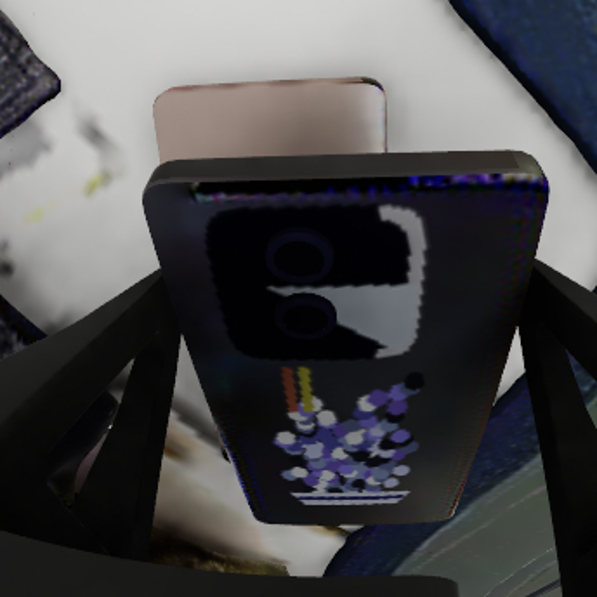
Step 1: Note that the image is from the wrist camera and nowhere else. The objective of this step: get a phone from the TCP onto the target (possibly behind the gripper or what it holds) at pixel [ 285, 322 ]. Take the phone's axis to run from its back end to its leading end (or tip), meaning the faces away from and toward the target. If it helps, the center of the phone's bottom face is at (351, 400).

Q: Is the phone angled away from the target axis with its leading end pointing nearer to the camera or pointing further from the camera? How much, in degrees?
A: Nearer, 12°
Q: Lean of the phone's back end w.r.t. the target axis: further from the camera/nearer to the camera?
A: Further
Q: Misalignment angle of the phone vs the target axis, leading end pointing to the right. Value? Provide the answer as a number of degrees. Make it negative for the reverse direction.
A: -1
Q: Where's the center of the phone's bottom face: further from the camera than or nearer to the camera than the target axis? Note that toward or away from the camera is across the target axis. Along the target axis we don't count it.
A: Nearer
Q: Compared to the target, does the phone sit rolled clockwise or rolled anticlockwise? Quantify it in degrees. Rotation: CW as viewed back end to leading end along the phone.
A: 0°
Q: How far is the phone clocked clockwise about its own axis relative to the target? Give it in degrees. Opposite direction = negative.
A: 0
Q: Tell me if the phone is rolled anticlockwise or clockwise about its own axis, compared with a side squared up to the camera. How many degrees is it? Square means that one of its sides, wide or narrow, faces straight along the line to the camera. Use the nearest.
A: 0°
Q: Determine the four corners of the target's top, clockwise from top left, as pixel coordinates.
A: (147, 93), (387, 81), (384, 467), (223, 465)
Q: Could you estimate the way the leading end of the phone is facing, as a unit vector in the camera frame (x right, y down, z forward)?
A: [0.02, -0.54, 0.84]
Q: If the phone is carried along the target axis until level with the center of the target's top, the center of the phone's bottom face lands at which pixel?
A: (350, 320)
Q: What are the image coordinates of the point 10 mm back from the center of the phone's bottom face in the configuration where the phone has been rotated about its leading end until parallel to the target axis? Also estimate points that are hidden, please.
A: (351, 425)
